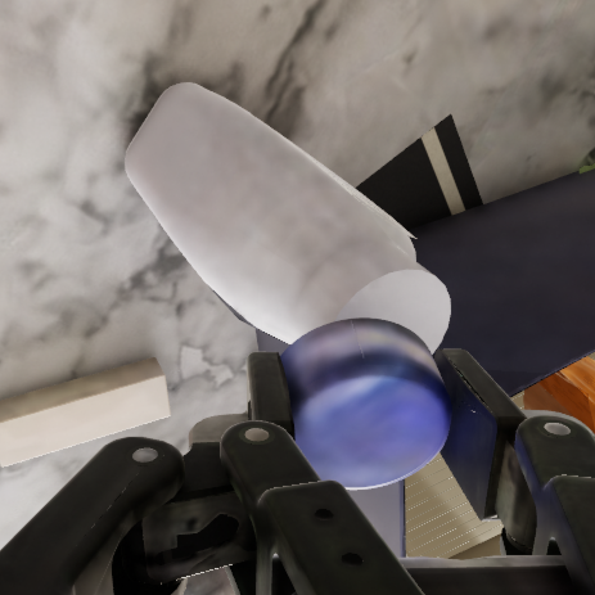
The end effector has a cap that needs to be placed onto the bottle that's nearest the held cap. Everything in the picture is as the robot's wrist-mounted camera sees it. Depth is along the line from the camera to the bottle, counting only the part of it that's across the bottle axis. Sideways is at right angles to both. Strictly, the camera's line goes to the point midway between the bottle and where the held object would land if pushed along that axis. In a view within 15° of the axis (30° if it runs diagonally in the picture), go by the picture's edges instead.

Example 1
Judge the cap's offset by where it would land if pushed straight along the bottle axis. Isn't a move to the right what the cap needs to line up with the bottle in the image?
Yes
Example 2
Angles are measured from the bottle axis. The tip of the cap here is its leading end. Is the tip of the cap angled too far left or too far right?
Too far right
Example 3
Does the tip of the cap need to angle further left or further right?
Further left
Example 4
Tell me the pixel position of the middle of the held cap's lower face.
(350, 383)
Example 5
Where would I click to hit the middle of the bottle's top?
(388, 334)
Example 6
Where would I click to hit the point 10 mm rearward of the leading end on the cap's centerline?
(357, 414)
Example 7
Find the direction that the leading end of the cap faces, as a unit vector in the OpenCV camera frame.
[-0.01, -0.62, 0.79]
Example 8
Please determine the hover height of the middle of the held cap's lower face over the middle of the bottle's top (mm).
11.3 mm
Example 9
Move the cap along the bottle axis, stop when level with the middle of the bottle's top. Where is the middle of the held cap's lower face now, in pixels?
(327, 357)
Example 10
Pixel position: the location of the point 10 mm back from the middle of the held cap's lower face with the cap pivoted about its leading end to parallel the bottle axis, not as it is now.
(373, 409)
